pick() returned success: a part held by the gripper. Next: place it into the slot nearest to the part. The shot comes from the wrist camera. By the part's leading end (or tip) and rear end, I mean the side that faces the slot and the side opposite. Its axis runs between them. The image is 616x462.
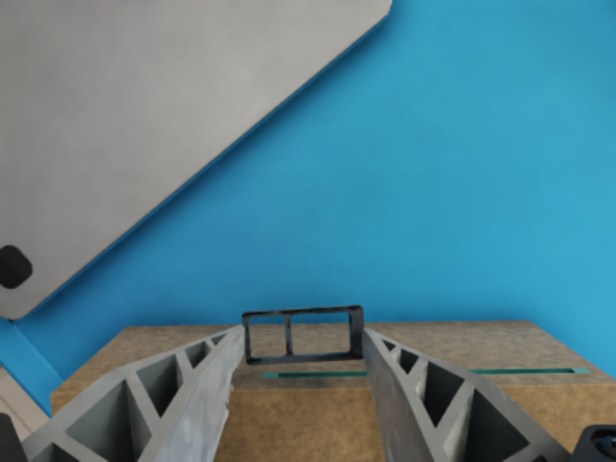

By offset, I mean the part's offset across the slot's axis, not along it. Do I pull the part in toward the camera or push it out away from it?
Push it out away from the camera, 6.5 mm.
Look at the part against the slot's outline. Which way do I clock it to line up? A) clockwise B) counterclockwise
A
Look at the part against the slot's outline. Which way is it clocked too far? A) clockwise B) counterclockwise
B
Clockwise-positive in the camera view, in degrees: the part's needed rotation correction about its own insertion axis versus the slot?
5.5°
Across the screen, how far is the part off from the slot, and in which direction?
8.0 mm to the left
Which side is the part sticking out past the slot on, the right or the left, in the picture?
left
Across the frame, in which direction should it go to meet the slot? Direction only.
right
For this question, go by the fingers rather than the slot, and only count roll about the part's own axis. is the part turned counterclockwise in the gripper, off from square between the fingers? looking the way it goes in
yes
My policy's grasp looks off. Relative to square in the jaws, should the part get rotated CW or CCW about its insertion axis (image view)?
CW
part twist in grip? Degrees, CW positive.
-6.8°
